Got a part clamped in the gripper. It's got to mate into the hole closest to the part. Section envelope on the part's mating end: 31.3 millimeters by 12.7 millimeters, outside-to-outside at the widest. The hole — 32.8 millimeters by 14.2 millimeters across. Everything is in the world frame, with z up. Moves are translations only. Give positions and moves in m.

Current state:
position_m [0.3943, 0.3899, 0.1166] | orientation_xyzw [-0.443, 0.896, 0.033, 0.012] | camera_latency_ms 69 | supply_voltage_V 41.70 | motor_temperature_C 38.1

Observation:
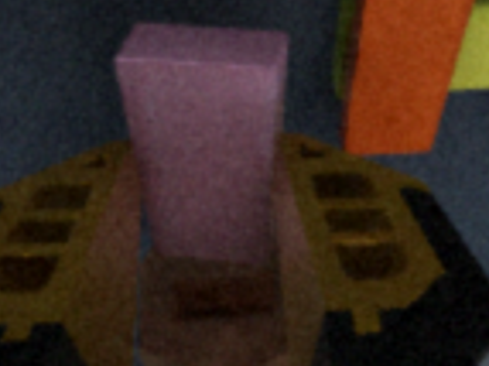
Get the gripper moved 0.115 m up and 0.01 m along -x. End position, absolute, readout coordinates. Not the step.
[0.3843, 0.3899, 0.2316]
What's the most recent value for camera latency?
69 ms
